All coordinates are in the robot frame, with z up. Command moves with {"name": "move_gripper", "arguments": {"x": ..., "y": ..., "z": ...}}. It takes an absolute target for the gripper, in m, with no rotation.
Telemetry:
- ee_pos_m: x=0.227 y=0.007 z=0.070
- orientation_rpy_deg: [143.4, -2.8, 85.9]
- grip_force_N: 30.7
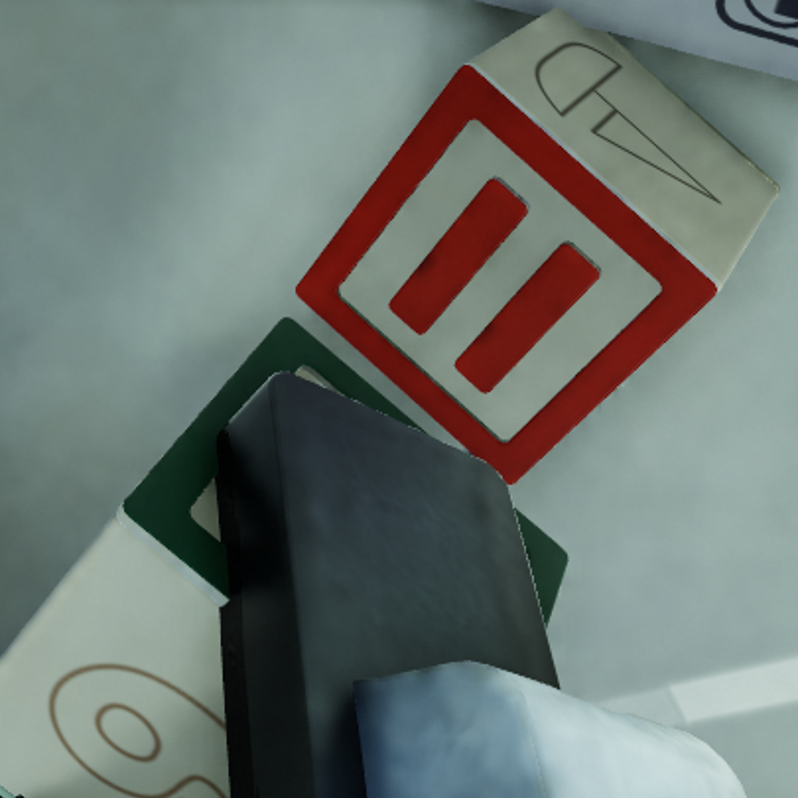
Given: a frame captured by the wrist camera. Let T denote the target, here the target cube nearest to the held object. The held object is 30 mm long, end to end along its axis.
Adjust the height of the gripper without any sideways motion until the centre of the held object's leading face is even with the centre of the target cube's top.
{"name": "move_gripper", "arguments": {"x": 0.227, "y": 0.007, "z": 0.044}}
